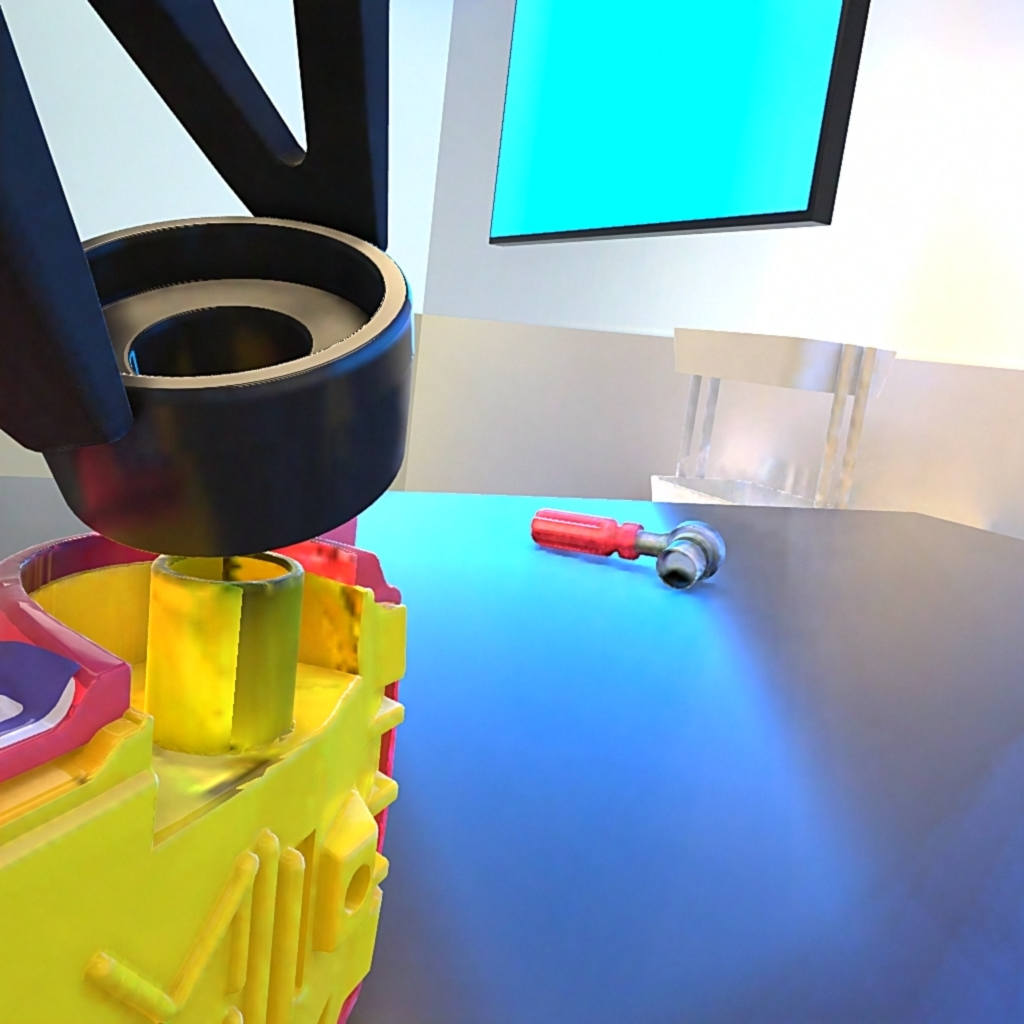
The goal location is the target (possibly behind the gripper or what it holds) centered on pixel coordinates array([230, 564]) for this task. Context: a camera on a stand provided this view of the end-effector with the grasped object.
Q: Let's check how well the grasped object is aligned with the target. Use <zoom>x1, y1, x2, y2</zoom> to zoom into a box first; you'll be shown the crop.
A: <zoom>0, 200, 540, 740</zoom>
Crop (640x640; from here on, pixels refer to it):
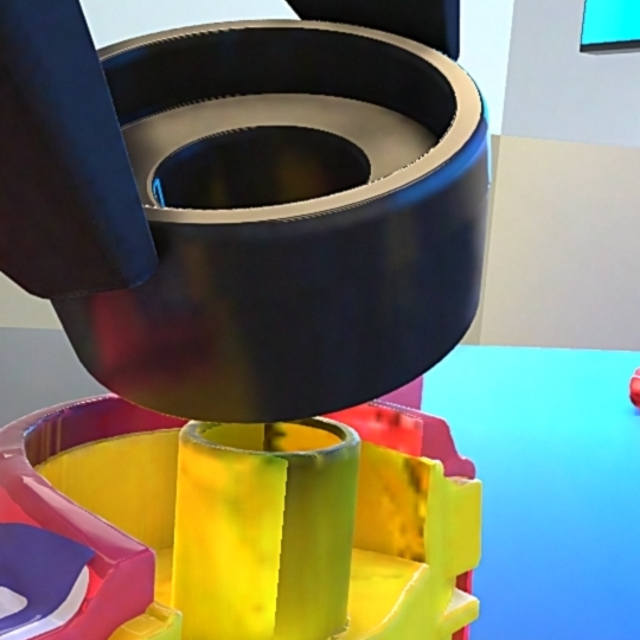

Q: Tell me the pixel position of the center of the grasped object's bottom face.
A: (283, 295)

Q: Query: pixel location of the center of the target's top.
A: (272, 431)

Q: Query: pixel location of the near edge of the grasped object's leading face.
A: (295, 423)

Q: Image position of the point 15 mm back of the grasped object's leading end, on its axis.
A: (263, 177)

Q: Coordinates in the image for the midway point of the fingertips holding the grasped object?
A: (280, 167)

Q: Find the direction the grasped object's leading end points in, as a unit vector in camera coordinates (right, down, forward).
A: [-0.05, 0.78, 0.62]

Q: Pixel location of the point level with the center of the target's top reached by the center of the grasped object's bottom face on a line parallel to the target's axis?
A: (274, 433)

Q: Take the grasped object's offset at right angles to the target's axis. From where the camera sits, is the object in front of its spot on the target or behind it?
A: in front

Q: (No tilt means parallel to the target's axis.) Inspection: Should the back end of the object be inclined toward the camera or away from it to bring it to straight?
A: The back end should be inclined 26° away from the camera.

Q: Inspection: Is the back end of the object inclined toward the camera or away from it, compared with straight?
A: The back end is inclined 26° toward the camera.

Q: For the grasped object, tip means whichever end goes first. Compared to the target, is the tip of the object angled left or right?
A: Right.
